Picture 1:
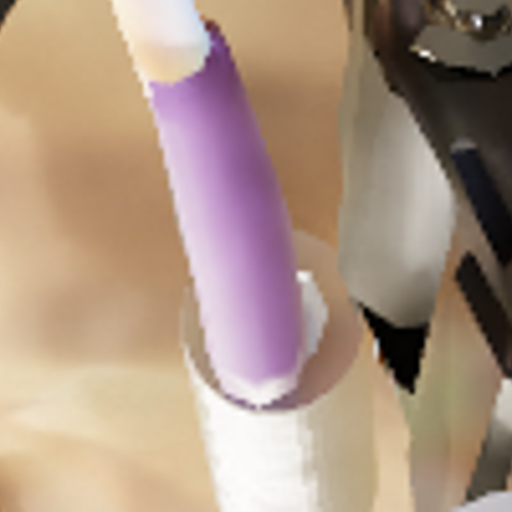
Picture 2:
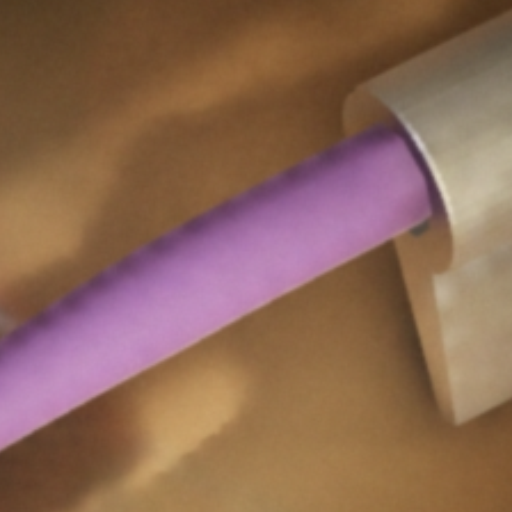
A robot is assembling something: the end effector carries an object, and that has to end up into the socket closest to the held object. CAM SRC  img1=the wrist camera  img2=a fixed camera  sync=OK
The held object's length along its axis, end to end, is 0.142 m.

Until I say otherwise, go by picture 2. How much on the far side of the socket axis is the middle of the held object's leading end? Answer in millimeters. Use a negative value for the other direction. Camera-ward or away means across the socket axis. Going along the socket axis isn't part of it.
-5

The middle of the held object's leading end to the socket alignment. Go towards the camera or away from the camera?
away

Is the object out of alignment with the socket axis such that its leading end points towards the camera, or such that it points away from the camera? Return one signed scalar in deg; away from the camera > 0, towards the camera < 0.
0

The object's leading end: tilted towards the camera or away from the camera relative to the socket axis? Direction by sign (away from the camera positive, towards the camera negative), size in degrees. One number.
0
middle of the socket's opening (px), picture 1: (272, 314)
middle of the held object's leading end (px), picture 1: (258, 352)
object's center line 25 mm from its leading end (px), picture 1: (240, 248)
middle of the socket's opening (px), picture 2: (395, 183)
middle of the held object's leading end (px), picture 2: (401, 172)
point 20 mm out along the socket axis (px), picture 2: (246, 258)
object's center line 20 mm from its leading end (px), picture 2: (246, 252)
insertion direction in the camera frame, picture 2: [0.89, -0.45, 0.04]
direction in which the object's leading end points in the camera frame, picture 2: [0.89, -0.46, 0.03]
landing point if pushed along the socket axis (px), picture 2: (406, 170)
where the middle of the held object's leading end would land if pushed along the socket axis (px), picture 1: (258, 355)
